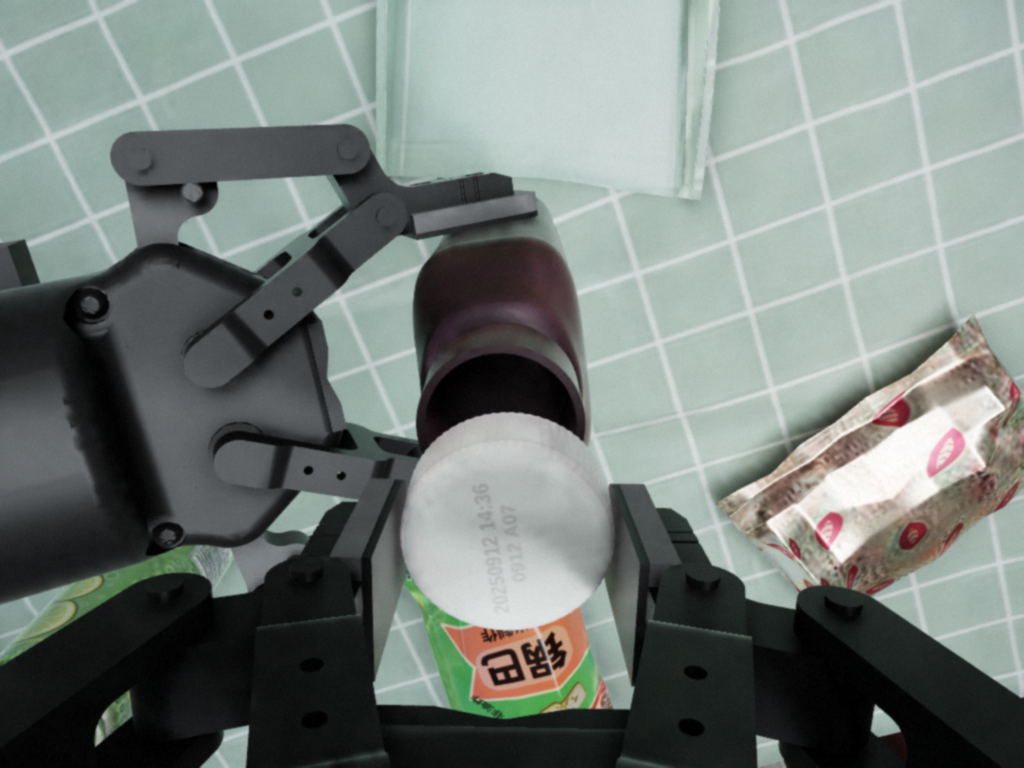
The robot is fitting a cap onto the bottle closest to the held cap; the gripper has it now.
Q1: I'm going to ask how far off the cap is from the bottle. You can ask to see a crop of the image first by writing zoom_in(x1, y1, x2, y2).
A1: zoom_in(270, 240, 740, 710)
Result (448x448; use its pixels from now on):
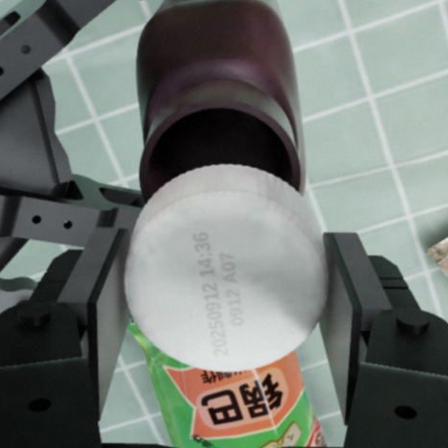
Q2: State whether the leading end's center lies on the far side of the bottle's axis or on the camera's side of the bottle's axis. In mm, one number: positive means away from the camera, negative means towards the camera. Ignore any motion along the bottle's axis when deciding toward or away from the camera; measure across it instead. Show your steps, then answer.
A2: Leading end at (227, 251), bottle at (219, 177)
Gap along the axis ≈ 3.4 mm
Pushed straight on, it lands at (227, 244)
Its miss has a component of 66.7 px away from the camera
Scale that way ≈ 4.18 px/mm
Offset = 66.7 / 4.18 = 16.0 mm
Answer: 16.0
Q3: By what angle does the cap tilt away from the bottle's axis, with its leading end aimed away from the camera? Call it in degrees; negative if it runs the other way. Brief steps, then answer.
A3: Leading end at (227, 251)
10 mm back along its center line: (226, 275)
If it were straight, that would be at (227, 274)
The difference has a component of 1.2 px away from the camera
At about 4.32 px/mm, that's 1.2 / 4.32 = 0.3 mm
Its back end leans asin(0.3 / 10) = 2° that way, so its leading end points towards the camera
Answer: -2
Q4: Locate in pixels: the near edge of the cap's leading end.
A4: (229, 162)
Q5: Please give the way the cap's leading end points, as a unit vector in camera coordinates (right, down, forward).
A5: [0.01, -0.35, 0.94]
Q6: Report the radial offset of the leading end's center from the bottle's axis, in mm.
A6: 16.1 mm
